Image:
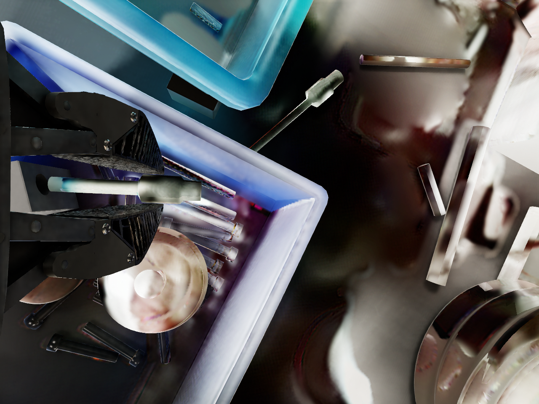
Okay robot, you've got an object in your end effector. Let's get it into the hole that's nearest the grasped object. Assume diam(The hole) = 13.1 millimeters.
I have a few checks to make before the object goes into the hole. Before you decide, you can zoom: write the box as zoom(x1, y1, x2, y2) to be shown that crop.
zoom(0, 130, 110, 240)
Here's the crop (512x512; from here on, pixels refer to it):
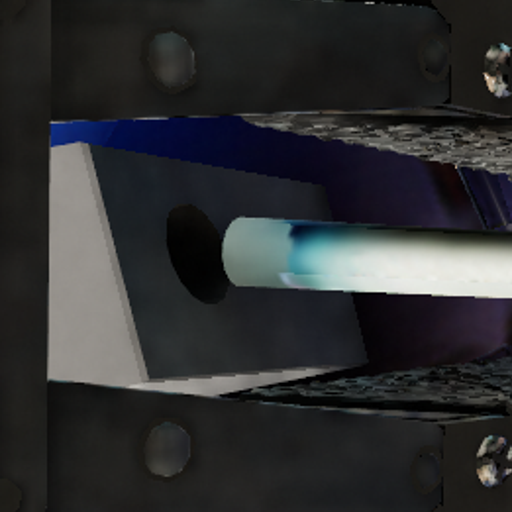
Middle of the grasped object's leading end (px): (241, 251)
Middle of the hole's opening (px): (198, 254)
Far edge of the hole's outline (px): (225, 248)
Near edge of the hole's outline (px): (169, 259)
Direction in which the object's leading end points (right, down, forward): [-0.99, -0.04, -0.16]
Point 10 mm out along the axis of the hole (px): (282, 237)
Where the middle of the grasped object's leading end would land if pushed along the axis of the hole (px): (209, 257)
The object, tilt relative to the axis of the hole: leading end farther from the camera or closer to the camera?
Farther
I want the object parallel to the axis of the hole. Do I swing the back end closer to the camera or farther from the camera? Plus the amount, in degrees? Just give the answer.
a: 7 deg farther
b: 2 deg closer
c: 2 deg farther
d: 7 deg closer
c
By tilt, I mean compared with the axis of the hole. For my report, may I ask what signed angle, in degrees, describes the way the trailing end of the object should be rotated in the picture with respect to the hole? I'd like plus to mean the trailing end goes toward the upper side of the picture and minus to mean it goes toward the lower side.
+15°
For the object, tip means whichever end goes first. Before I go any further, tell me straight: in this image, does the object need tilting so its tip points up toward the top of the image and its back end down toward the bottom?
No
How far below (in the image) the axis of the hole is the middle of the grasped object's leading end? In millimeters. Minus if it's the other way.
0.7
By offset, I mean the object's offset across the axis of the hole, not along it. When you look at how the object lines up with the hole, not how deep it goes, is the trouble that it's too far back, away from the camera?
Yes
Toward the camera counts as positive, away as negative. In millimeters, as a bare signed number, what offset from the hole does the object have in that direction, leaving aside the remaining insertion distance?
-2.1
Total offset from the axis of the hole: 2.2 mm
